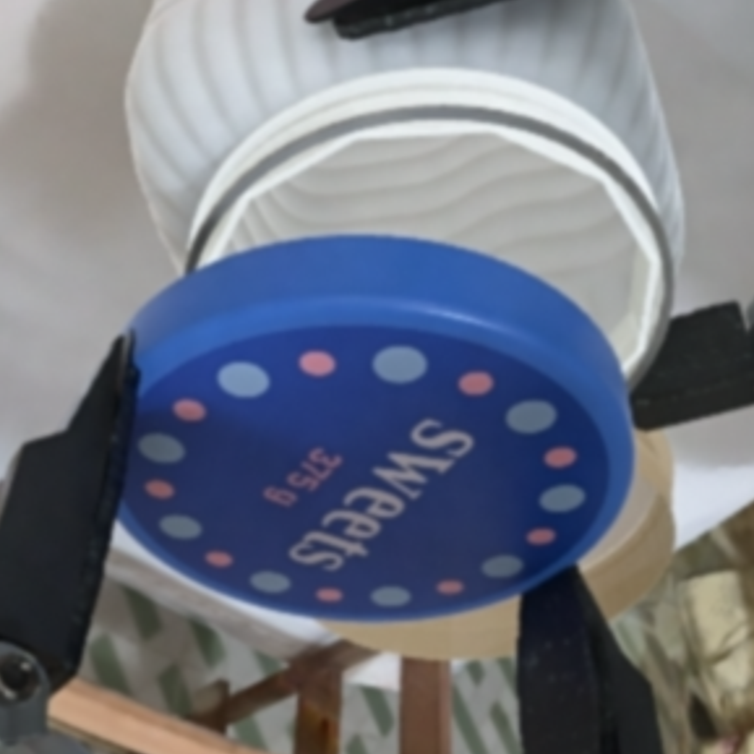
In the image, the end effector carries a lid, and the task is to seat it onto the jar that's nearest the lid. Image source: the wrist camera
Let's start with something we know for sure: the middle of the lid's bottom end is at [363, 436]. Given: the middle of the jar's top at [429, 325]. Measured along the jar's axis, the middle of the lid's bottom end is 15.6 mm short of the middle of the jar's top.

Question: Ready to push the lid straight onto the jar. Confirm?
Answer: No. Tilt the lid's rear end 2° nearer to the camera, pivoting on its leading end. Shift the lid 11.6 mm to the right and 10.4 mm nearer to the camera. Then slide it straight on.
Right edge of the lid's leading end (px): [625, 429]
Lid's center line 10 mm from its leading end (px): [360, 484]
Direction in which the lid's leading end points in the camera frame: [0.11, -0.58, 0.81]
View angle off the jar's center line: 43°
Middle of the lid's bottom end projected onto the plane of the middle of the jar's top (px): [364, 370]
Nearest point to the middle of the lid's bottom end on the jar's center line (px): [433, 391]
